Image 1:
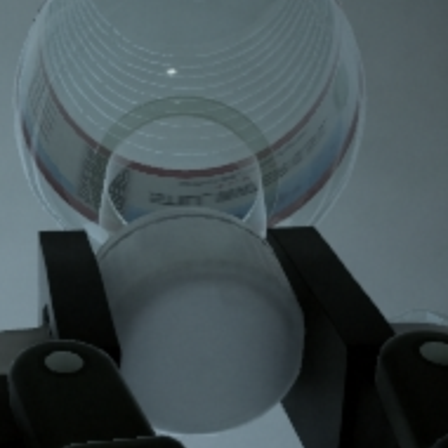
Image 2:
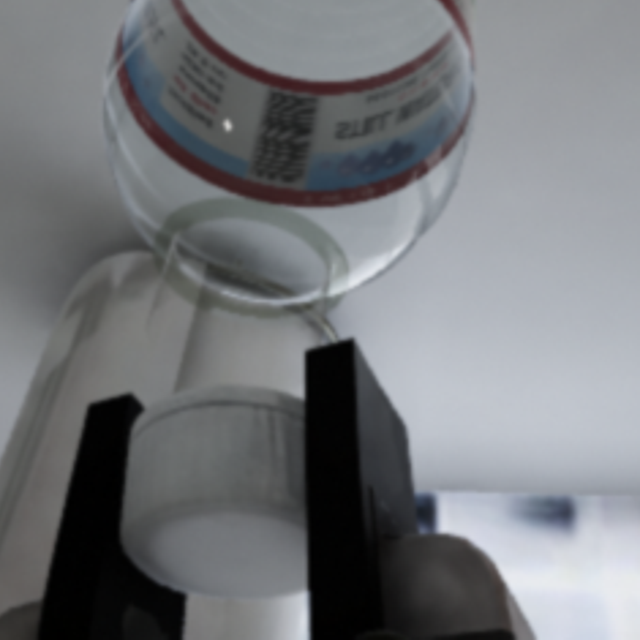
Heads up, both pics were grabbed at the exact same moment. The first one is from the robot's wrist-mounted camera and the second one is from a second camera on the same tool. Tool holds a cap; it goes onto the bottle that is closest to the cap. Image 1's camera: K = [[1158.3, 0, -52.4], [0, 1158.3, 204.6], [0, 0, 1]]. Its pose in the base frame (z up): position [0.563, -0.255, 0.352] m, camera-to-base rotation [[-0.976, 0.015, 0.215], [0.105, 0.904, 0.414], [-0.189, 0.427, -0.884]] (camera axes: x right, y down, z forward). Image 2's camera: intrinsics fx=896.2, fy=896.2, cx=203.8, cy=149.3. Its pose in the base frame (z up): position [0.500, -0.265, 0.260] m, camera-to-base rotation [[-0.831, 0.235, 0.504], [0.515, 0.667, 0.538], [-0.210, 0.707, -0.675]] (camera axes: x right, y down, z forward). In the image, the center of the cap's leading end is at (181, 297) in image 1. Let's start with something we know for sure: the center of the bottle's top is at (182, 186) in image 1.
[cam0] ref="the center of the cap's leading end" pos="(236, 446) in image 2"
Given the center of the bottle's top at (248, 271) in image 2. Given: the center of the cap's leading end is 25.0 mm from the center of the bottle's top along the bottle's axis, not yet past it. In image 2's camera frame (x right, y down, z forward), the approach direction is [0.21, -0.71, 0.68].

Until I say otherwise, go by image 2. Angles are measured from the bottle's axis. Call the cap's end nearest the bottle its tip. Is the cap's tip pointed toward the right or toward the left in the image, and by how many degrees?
Toward the left, 8°
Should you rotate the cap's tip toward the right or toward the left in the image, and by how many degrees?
Toward the right, 8°
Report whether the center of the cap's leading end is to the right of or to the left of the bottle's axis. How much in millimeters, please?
right, 3.4 mm
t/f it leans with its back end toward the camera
true
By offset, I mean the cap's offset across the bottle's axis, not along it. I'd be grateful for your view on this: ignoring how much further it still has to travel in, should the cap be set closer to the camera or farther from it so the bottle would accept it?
closer
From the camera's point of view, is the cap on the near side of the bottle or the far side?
The far side.
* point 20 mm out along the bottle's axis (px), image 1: (181, 244)
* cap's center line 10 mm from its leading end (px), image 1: (193, 334)
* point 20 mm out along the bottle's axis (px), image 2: (221, 390)
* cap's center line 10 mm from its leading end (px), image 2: (233, 518)
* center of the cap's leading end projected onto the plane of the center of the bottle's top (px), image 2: (266, 294)
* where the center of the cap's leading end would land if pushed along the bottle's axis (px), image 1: (182, 220)
